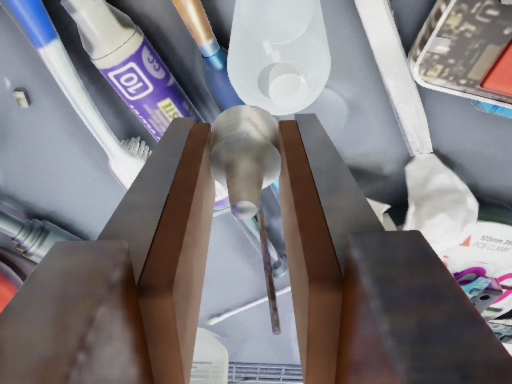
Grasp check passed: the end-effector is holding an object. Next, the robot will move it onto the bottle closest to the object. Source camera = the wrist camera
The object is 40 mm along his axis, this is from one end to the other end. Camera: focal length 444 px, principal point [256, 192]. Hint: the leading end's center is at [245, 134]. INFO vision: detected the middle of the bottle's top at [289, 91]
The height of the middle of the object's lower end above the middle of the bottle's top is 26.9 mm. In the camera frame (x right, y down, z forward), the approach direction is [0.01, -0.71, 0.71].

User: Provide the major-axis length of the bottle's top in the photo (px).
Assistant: 40
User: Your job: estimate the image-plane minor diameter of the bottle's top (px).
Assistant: 34
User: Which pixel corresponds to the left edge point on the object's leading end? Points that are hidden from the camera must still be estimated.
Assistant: [211, 135]
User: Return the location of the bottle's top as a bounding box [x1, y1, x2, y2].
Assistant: [269, 73, 308, 108]
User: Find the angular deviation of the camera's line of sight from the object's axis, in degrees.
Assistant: 36
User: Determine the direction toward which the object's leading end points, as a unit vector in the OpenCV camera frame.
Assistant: [0.00, -0.69, 0.72]
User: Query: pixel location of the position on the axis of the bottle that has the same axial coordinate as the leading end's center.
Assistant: [294, 164]
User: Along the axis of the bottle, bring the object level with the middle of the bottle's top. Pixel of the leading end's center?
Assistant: [249, 62]
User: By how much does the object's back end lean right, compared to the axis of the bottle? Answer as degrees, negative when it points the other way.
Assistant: 1
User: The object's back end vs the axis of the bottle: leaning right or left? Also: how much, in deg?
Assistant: 1° right
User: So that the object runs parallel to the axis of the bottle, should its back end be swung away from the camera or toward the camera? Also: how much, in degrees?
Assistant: 1° away
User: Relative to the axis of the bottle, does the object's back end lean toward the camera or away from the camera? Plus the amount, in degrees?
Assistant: 1° toward
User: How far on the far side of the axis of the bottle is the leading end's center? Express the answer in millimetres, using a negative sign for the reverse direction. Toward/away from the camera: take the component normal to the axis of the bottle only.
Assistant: -7.9
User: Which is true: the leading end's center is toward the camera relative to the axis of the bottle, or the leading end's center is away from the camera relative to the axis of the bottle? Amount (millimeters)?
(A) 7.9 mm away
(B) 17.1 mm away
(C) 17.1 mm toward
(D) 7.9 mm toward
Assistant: D
